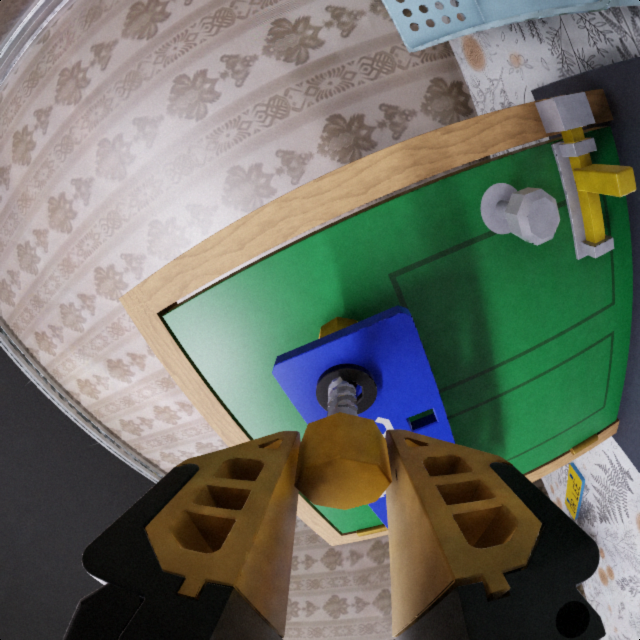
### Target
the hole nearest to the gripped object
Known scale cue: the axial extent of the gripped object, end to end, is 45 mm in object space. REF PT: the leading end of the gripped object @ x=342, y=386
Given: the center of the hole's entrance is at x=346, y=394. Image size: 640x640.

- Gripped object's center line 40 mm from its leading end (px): x=342, y=473
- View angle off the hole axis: 38°
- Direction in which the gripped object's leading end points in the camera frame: [0.05, -0.42, 0.91]
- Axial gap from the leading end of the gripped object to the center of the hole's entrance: 2.6 mm
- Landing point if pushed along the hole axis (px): x=341, y=382
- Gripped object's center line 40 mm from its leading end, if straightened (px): x=344, y=472

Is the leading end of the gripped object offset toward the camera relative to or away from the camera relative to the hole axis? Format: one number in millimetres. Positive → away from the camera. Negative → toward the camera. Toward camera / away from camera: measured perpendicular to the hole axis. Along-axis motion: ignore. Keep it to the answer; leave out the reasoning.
-5.9

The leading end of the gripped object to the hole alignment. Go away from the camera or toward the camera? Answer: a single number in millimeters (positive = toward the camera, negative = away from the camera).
-5.9

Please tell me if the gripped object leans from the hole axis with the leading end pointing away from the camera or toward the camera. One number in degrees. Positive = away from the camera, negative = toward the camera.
0
